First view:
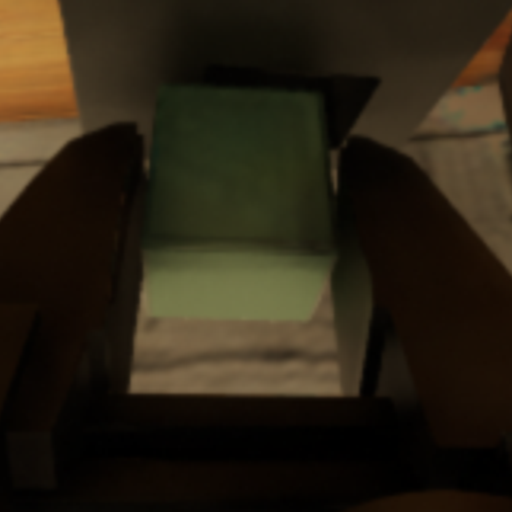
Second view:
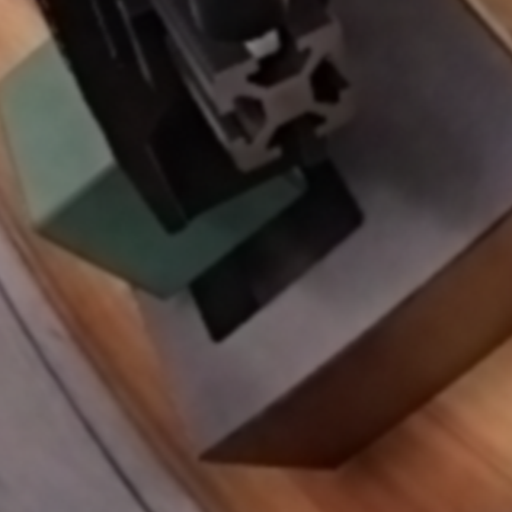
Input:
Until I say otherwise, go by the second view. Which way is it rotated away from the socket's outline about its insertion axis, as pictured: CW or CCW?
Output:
CCW

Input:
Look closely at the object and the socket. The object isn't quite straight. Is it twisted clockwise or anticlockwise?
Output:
anticlockwise

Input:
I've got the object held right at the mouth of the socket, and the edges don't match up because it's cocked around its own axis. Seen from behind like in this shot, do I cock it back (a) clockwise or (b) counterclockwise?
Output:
a

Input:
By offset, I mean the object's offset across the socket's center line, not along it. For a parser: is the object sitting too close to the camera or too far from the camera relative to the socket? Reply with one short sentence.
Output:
It is too far from the camera.

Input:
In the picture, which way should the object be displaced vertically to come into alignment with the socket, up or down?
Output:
Down

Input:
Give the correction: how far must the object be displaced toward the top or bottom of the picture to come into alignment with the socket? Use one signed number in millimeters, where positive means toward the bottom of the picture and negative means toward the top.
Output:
+0.8 mm

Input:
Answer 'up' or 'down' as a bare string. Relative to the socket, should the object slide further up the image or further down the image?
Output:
down

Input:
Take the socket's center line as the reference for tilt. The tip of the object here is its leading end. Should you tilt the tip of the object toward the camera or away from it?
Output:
toward

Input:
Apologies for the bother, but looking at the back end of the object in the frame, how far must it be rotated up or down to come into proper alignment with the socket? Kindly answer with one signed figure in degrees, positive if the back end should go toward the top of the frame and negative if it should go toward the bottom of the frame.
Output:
-8°

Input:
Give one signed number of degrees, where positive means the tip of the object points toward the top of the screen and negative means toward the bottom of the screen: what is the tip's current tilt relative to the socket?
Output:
-8
